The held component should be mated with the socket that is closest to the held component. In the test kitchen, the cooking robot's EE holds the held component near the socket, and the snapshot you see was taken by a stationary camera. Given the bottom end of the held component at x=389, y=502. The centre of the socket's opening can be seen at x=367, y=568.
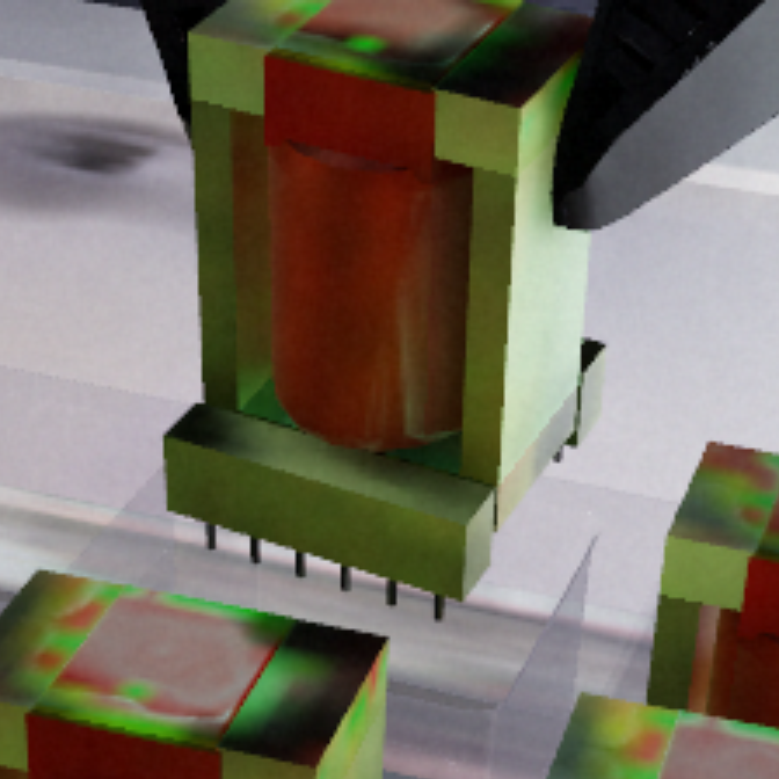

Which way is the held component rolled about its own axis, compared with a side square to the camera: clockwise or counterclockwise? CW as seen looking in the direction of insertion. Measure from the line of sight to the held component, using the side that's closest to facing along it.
clockwise
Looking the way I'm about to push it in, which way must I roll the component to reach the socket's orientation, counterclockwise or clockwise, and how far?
Counterclockwise, 6.2°.
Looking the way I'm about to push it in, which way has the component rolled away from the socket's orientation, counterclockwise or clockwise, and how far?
Clockwise, 6.2°.
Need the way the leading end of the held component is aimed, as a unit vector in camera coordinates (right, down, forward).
[-0.02, 0.78, 0.63]
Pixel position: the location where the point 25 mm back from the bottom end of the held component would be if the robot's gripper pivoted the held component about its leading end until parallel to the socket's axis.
x=400, y=278
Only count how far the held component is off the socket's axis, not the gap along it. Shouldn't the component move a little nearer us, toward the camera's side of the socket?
Yes
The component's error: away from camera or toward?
Away from the camera.
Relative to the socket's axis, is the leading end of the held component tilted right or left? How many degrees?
right, 1.1°
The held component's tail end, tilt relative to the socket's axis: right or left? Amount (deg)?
left, 1.1°
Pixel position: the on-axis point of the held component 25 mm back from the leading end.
x=394, y=291
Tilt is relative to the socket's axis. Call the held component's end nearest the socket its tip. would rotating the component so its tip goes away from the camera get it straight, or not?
no
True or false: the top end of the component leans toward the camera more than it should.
True
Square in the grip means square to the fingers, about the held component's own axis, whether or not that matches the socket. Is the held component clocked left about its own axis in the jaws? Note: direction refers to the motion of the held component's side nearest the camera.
yes
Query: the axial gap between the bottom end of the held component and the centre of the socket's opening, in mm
6 mm
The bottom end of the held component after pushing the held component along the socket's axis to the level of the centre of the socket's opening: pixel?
x=387, y=548
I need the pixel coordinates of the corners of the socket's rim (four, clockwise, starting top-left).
x=259, y=445, x=608, y=517, x=497, y=716, x=104, y=625
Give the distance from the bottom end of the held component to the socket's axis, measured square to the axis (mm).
5 mm
